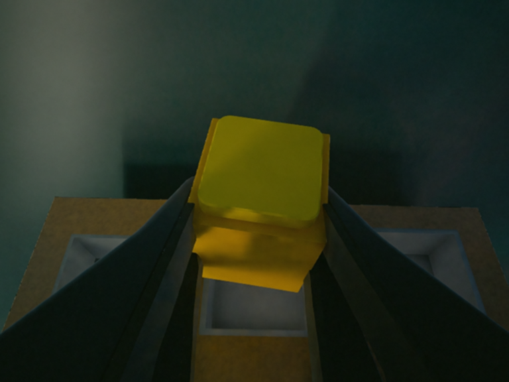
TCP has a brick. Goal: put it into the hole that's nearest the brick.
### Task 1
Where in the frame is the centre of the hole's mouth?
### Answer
(260, 275)

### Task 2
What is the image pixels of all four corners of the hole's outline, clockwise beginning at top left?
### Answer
(214, 228), (307, 230), (315, 330), (205, 328)

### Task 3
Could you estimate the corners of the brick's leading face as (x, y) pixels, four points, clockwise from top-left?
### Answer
(218, 192), (304, 205), (298, 292), (198, 276)

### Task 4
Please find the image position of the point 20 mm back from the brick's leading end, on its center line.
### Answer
(258, 210)

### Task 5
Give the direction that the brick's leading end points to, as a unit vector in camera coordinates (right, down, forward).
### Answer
[-0.05, 0.53, 0.85]

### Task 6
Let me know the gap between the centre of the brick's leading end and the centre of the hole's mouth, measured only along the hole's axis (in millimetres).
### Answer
15.2

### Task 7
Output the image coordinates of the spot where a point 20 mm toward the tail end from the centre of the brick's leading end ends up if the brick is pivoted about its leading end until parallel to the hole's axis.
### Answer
(257, 210)

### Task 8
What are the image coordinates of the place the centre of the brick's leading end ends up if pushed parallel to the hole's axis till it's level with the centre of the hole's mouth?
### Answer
(254, 255)

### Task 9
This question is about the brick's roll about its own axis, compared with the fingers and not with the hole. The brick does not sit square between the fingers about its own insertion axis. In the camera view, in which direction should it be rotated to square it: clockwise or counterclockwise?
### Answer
Counterclockwise

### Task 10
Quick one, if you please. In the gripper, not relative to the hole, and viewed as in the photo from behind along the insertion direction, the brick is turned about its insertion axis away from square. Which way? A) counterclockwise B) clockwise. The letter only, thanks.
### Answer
B

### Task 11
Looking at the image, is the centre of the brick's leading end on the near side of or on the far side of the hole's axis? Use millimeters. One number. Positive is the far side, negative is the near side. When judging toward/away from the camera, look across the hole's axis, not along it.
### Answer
7.4

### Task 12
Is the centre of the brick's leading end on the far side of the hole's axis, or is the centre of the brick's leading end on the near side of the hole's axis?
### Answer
far side

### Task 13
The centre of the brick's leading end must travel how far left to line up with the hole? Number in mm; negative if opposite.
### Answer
-3.2

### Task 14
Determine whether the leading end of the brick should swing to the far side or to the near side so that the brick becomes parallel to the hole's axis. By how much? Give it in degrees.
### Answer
0°

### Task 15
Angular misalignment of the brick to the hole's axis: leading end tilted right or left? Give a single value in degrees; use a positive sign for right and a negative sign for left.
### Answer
-1

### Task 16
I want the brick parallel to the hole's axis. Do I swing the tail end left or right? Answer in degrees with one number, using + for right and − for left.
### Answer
-1

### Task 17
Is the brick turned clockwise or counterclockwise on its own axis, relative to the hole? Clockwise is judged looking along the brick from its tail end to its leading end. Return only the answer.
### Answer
clockwise

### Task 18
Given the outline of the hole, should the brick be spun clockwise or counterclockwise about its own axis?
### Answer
counterclockwise
